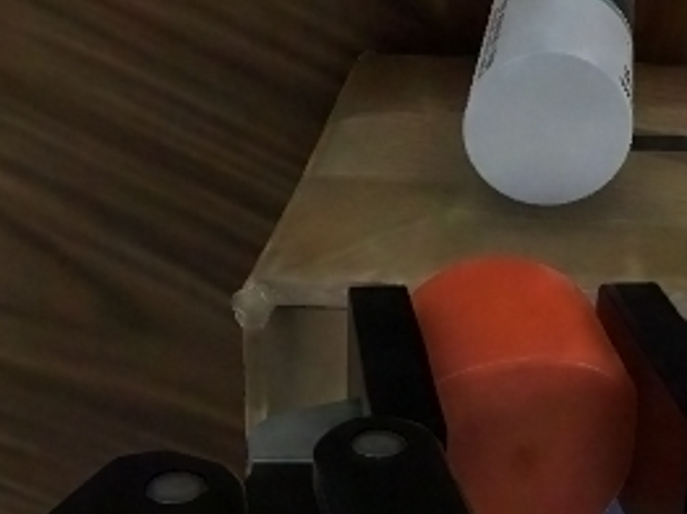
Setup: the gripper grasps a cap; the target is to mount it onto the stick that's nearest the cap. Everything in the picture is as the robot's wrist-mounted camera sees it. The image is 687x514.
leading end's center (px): (492, 357)
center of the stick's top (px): (546, 131)
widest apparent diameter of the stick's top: 170 px
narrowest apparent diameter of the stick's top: 153 px
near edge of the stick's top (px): (558, 51)
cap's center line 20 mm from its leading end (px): (517, 437)
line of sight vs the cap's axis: 28°
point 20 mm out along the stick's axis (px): (539, 185)
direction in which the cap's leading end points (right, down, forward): [0.01, -0.43, 0.90]
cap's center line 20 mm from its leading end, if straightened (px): (478, 450)
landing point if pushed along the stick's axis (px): (523, 165)
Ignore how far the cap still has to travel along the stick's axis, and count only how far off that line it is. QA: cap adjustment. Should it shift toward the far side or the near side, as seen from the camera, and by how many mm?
Near side, 6.5 mm
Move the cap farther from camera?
No
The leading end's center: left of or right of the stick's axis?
left
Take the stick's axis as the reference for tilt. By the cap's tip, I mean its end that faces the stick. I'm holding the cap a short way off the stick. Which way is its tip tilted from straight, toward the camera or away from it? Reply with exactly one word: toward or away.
away
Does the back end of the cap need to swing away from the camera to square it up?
Yes
